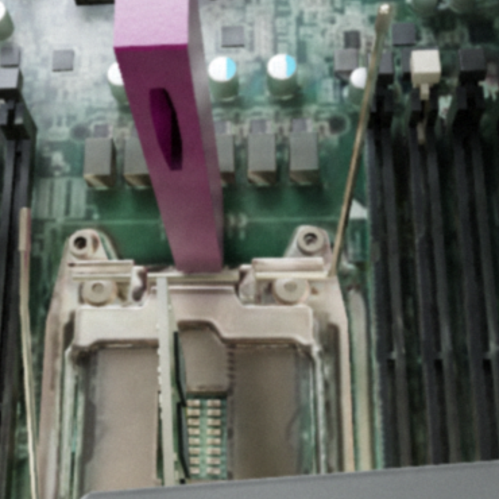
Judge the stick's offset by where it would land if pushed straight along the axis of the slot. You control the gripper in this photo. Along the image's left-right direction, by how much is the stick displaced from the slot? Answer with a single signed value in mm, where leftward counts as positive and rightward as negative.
-1.2 mm
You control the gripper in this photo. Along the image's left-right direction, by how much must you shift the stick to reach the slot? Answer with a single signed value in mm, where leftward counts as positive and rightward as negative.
+1.2 mm
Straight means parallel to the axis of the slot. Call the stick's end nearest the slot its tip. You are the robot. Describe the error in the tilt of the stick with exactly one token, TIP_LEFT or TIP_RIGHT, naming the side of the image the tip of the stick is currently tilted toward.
TIP_LEFT
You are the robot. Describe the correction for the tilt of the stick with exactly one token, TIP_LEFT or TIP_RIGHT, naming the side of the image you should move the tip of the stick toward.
TIP_RIGHT
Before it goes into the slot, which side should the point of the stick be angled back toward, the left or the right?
It should be angled back toward the right.
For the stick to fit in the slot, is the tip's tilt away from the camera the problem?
Yes
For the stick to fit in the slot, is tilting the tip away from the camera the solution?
No
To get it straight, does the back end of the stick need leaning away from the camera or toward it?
Away from the camera
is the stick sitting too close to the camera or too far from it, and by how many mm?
too close to the camera, 5.9 mm
